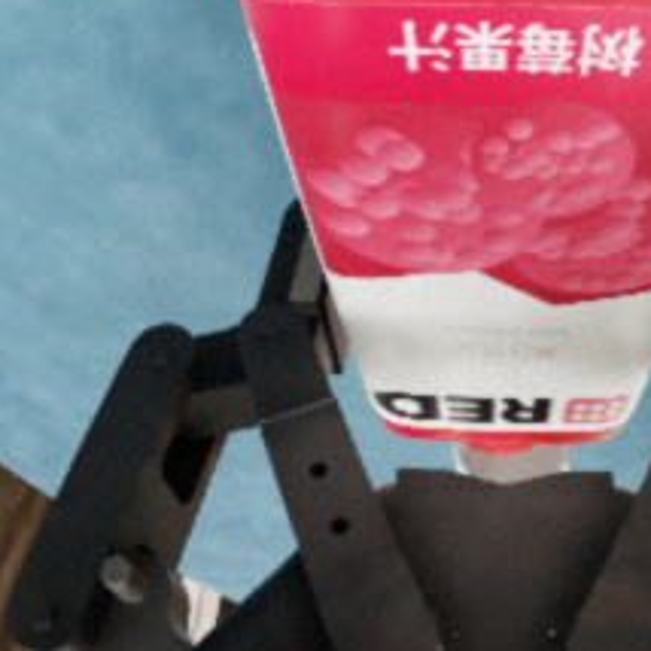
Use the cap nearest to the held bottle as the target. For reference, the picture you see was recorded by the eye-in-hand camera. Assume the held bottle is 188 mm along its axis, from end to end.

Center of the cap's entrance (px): [513, 436]
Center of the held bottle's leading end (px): [501, 402]
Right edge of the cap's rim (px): [569, 438]
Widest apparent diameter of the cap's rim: 111 px
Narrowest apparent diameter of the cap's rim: 93 px
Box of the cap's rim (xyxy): [457, 392, 569, 485]
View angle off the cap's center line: 30°
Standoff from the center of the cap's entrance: 20.0 mm
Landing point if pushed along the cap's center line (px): [500, 436]
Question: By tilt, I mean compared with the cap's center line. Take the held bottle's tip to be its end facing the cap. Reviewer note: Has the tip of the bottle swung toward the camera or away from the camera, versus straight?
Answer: The tip has swung 11° away from the camera.
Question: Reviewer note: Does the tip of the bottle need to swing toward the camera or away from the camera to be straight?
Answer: The tip needs to swing 11° toward the camera.
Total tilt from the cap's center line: 11°
